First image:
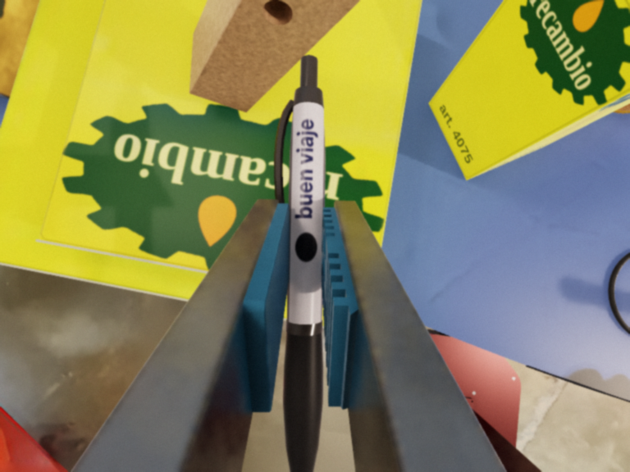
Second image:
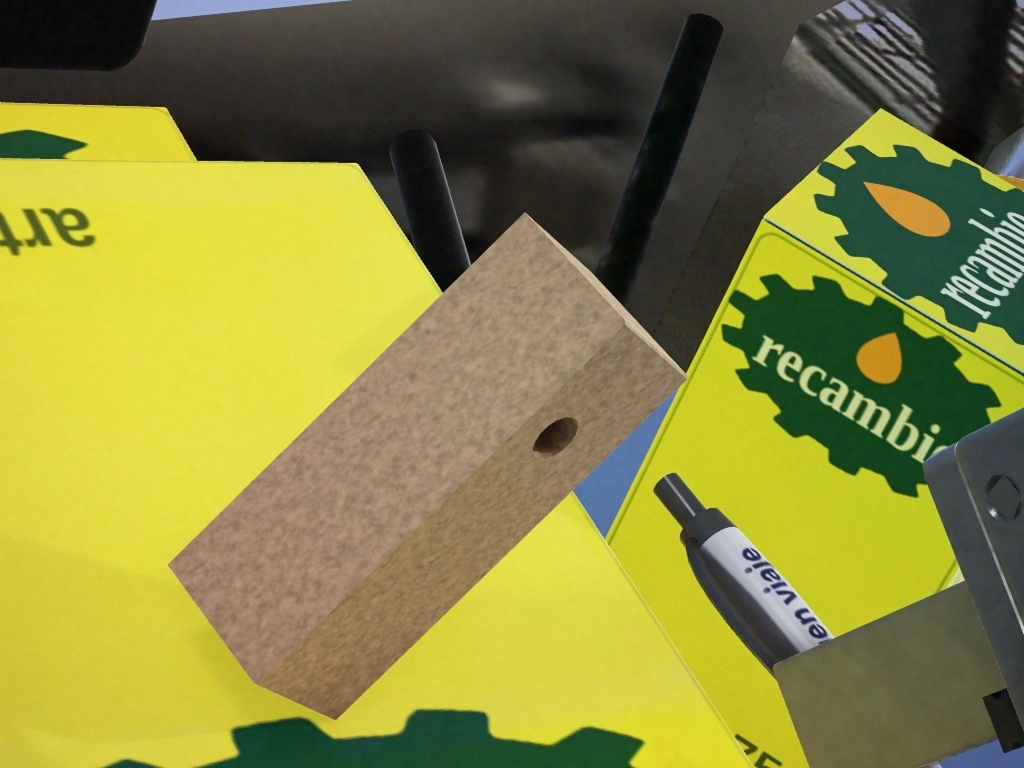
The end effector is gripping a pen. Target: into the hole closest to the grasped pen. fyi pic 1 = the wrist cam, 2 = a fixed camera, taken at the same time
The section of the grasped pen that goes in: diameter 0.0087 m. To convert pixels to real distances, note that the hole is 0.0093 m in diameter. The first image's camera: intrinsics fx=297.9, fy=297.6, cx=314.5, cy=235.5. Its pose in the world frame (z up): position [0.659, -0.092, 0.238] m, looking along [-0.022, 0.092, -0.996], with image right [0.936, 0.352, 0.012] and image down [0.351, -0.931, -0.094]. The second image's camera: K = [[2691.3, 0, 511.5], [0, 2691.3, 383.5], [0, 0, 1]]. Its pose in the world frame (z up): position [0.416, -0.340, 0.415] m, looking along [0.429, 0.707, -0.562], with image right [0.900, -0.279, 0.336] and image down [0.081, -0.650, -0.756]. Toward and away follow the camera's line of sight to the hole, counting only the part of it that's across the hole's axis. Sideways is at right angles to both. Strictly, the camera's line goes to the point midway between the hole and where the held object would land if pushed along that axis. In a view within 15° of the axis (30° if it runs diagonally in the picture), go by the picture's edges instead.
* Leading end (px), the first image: x=309, y=60
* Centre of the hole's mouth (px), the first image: x=277, y=13
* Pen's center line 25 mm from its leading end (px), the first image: x=307, y=142
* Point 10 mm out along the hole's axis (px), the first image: x=276, y=42
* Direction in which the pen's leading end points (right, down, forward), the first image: [0.02, -1.00, 0.04]
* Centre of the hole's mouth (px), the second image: x=555, y=438
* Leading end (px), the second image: x=665, y=483
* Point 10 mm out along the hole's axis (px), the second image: x=589, y=476
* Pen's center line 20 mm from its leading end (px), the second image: x=734, y=567
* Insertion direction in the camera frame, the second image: [-0.56, -0.64, 0.53]
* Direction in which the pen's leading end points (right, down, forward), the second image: [-0.55, -0.68, 0.49]
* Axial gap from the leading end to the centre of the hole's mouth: 18 mm
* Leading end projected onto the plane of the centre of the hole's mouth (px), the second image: x=605, y=416
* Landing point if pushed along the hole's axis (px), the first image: x=310, y=6

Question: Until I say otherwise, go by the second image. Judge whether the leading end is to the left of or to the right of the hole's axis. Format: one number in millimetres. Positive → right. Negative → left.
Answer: +9

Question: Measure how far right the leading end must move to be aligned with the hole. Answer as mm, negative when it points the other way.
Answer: -9

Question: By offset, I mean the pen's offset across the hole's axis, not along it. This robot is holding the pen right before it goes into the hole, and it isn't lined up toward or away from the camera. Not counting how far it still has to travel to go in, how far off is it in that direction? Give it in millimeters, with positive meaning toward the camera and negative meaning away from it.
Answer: -6 mm

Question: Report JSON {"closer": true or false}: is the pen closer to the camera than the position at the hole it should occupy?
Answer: {"closer": false}

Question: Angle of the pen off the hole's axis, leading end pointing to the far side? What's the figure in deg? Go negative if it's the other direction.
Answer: -2

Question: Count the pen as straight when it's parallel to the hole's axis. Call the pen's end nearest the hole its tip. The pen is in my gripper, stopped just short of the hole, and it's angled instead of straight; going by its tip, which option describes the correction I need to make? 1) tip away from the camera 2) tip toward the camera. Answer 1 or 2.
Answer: 1

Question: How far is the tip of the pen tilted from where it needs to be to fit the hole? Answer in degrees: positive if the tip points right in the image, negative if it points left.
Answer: +2°

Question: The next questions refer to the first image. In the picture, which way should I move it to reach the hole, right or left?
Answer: left

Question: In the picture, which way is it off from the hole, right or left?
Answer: right
